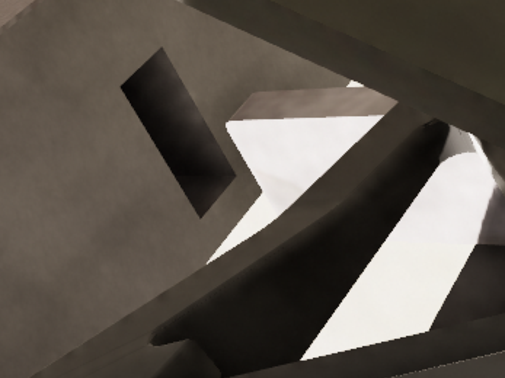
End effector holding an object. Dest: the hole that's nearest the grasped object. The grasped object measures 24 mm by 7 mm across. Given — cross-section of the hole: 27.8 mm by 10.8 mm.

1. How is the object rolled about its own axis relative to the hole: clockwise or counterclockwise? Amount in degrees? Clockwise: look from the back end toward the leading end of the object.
1° counterclockwise
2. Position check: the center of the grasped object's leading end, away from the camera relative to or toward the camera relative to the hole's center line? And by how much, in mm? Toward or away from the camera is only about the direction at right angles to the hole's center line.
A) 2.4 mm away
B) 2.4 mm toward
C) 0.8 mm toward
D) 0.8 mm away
A
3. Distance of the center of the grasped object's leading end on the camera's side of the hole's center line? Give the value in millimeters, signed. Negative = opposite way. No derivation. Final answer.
-2.4
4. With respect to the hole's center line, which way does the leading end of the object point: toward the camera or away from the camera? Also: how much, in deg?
1° away
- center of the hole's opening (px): (181, 133)
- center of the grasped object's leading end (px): (269, 165)
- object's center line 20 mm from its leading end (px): (368, 165)
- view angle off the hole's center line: 43°
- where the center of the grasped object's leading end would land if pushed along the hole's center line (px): (191, 166)
